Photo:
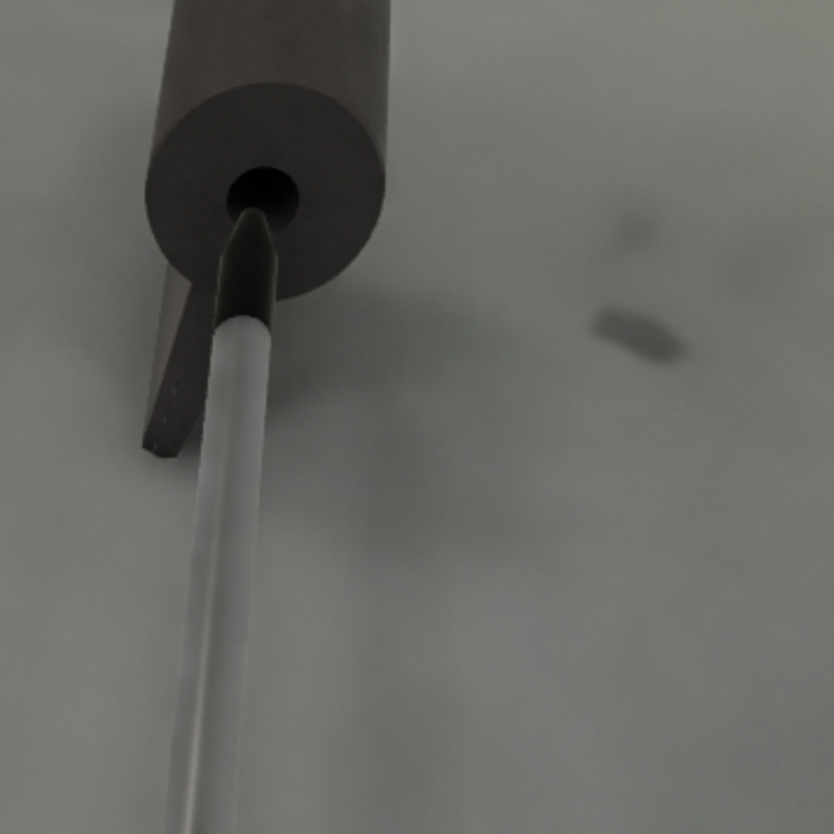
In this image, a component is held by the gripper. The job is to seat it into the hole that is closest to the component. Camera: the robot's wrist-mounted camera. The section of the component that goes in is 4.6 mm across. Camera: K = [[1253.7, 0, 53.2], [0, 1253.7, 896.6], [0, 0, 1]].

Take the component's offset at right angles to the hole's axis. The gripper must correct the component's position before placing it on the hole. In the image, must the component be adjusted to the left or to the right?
To the right

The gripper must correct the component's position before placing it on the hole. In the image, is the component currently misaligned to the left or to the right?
To the left

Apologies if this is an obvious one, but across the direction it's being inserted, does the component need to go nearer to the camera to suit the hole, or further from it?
further

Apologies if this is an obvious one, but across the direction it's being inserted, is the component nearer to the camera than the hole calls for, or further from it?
nearer

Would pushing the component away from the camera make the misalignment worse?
No
